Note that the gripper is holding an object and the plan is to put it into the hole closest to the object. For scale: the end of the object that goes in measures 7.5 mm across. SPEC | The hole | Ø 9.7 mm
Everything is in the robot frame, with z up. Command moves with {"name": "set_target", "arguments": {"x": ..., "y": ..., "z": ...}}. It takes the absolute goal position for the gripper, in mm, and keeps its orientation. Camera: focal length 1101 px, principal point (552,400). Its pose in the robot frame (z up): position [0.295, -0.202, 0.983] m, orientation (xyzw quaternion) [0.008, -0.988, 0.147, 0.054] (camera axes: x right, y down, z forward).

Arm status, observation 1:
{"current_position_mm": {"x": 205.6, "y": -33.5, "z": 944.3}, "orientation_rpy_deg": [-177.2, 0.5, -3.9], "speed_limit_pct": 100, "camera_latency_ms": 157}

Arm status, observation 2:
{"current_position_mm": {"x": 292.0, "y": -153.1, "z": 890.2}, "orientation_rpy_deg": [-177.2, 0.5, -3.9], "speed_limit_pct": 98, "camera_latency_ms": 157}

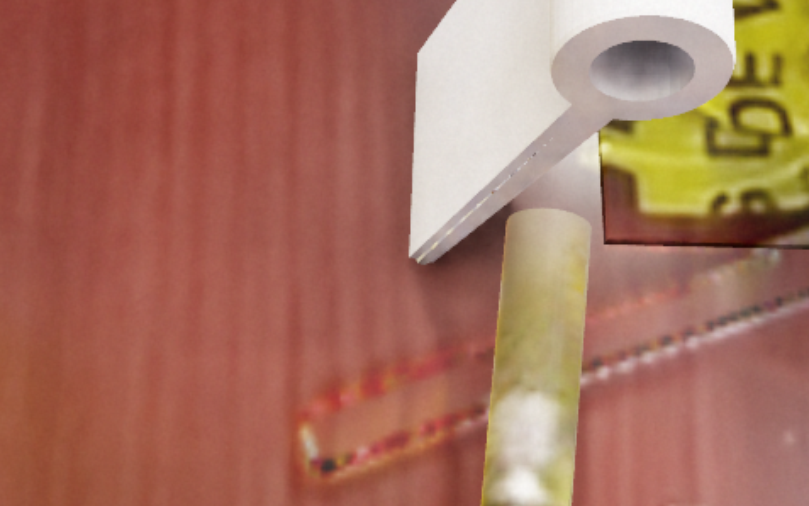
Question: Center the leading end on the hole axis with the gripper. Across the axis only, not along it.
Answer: {"name": "set_target", "arguments": {"x": 283.5, "y": -153.1, "z": 890.3}}
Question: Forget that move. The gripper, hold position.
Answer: {"name": "set_target", "arguments": {"x": 292.0, "y": -153.1, "z": 890.2}}
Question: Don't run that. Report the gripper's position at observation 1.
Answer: {"x": 205.6, "y": -33.5, "z": 944.3}
